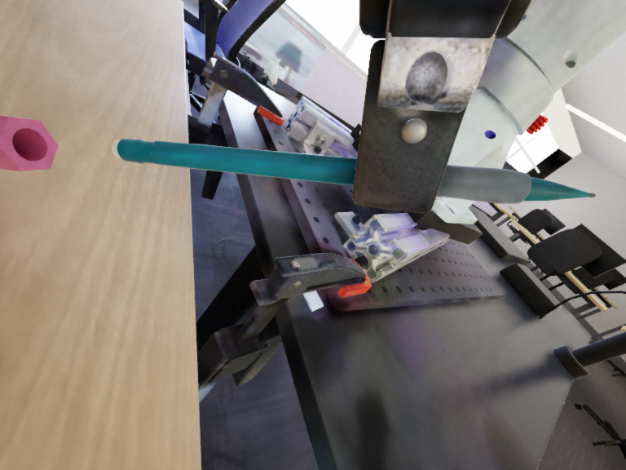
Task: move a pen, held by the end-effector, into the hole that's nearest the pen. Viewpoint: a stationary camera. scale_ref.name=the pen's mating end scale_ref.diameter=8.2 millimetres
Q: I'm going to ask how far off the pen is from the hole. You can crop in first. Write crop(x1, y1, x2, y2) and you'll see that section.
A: crop(10, 20, 240, 250)
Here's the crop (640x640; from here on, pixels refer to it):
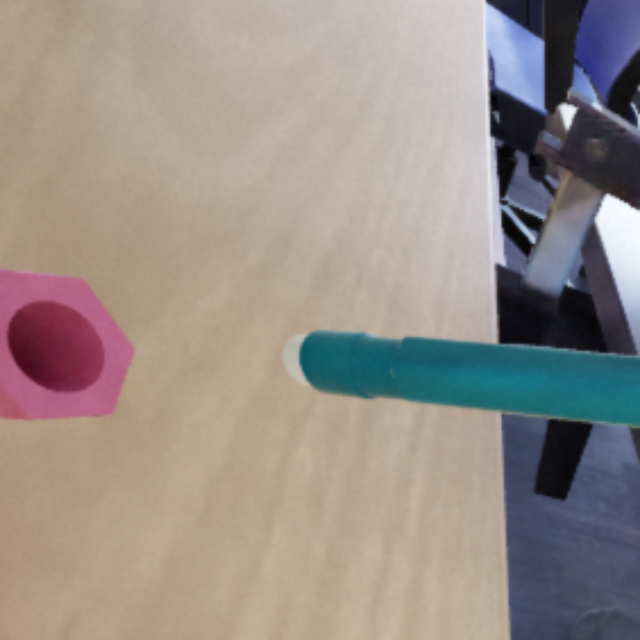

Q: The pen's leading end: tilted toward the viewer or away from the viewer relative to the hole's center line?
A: away
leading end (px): (301, 360)
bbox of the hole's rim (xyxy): [7, 301, 104, 393]
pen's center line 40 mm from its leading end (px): (579, 387)
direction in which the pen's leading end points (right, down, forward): [-0.98, -0.14, 0.17]
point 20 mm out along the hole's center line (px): (202, 362)
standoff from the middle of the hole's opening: 3.41 cm
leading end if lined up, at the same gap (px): (304, 372)
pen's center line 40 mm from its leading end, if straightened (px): (600, 389)
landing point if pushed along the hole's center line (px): (54, 335)
